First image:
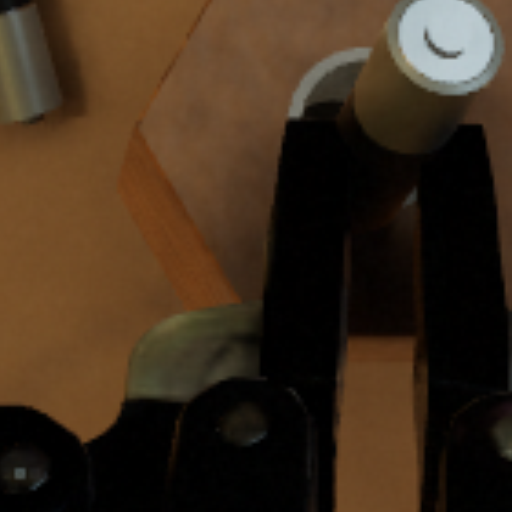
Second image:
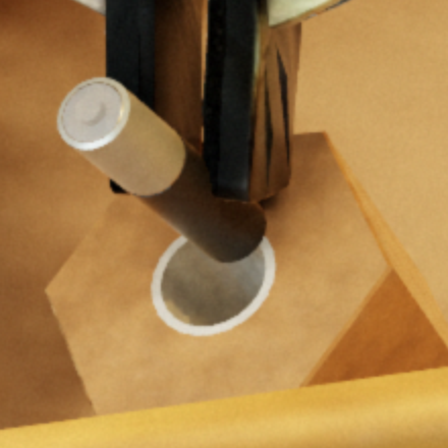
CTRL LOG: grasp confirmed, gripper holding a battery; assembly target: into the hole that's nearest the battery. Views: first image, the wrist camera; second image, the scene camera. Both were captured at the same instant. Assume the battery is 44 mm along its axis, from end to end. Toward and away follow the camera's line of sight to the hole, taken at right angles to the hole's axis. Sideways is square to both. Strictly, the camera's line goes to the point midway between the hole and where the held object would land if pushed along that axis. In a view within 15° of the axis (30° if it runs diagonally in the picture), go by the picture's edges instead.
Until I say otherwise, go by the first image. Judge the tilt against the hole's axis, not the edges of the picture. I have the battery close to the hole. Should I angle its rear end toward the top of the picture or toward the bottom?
Bottom
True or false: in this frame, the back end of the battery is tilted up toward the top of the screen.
True
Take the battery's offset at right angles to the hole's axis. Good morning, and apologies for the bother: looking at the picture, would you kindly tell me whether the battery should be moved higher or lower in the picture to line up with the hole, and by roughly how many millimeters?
Higher, by 7.0 mm
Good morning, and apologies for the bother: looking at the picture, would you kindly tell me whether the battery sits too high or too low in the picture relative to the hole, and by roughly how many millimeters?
Too low, by 7.0 mm
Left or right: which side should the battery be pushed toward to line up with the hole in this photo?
right
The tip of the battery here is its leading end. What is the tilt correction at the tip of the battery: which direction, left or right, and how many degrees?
Right, 2°
